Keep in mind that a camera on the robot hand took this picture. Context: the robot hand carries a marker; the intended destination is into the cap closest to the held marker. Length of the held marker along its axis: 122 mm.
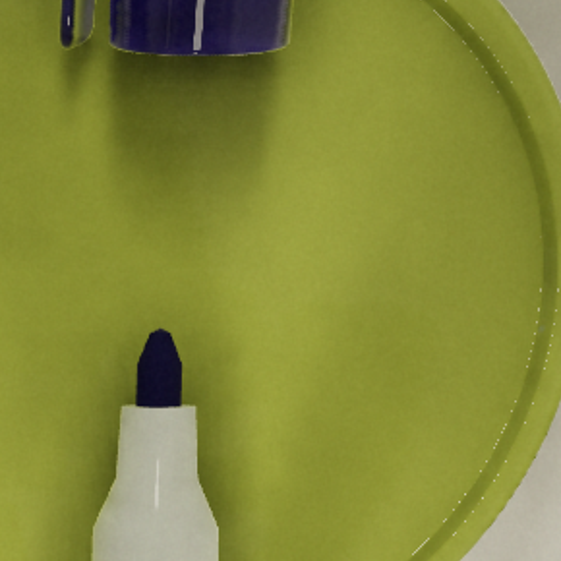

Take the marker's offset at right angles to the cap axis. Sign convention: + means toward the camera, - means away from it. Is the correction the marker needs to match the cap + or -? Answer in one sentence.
The correction is +.
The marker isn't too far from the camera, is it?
Yes, it is.
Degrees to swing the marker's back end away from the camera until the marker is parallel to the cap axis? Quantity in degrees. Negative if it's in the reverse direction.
+15
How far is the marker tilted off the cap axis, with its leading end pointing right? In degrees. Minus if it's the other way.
-2
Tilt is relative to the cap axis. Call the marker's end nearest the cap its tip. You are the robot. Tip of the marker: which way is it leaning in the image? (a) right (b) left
b
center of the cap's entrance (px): [198, 45]
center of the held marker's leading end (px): [160, 327]
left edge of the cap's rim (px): [121, 45]
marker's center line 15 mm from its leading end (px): [156, 483]
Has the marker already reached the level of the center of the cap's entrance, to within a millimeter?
no
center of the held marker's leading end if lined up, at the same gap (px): [181, 339]
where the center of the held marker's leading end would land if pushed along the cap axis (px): [175, 39]
